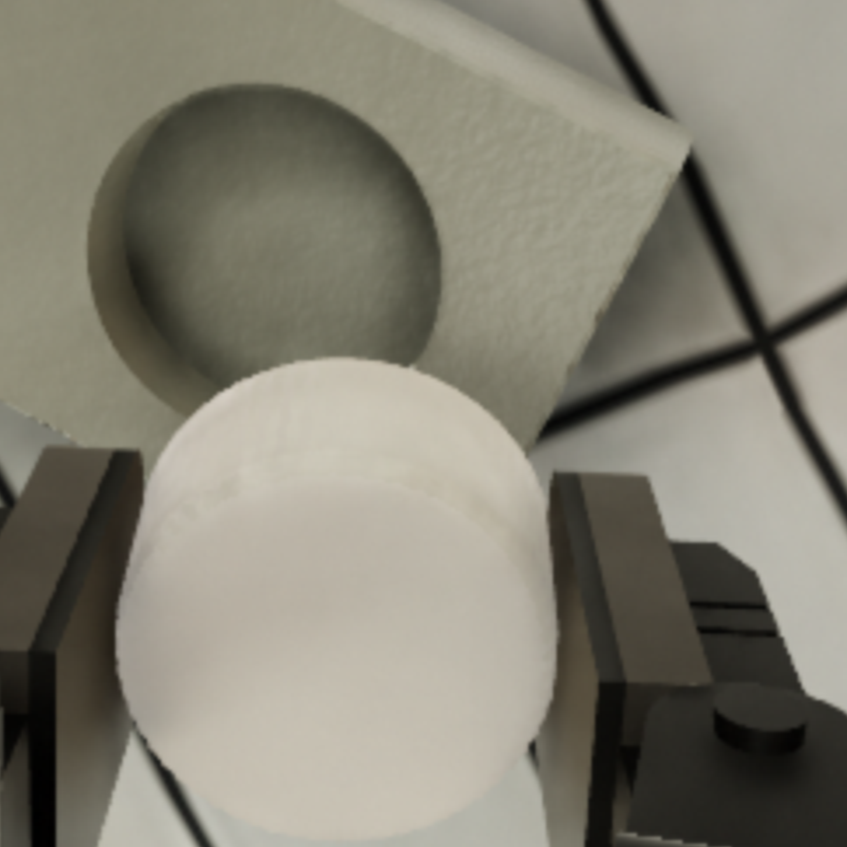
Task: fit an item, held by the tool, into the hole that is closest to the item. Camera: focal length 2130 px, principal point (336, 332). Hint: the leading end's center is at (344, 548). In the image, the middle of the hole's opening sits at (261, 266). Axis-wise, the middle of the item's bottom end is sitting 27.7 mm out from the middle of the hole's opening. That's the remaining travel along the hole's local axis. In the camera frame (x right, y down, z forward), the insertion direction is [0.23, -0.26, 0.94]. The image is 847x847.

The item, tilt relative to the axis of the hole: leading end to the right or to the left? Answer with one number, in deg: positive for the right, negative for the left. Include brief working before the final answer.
Leading end at (344, 548)
10 mm back along its center line: (339, 612)
If it were straight, that would be at (313, 597)
The difference has a component of 25.5 px to the right
At about 13.66 px/mm, that's 25.5 / 13.66 = 1.9 mm
Its tail end leans asin(1.9 / 10) = 11° that way, so its leading end points to the left
=> -11

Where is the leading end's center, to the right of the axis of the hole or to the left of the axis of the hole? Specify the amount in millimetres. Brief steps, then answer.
Leading end at (344, 548), hole at (261, 266)
Gap along the axis ≈ 27.7 mm
Pushed straight in, it lands at (413, 436)
Its miss has a component of 153.1 px to the right
Scale that way ≈ 11.11 px/mm
Offset = 153.1 / 11.11 = 13.8 mm
=> Right, 13.8 mm

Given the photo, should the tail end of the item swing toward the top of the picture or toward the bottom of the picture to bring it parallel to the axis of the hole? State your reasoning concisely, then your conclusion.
Leading end at (344, 548)
10 mm back along its center line: (339, 612)
If it were straight, that would be at (313, 597)
The difference has a component of 13.7 px toward the bottom of the picture
At about 12.99 px/mm, that's 13.7 / 12.99 = 1.1 mm
Its tail end leans asin(1.1 / 10) = 6° that way, so its leading end points toward the top of the picture
=> Up

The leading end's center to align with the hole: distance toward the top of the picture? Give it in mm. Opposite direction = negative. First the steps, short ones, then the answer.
Leading end at (344, 548), hole at (261, 266)
Gap along the axis ≈ 27.7 mm
Pushed straight in, it lands at (413, 436)
Its miss has a component of 160.5 px toward the bottom of the picture
Scale that way ≈ 10.93 px/mm
Offset = 160.5 / 10.93 = 14.7 mm
=> 14.7
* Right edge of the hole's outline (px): (442, 276)
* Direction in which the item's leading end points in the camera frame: [0.04, -0.37, 0.93]
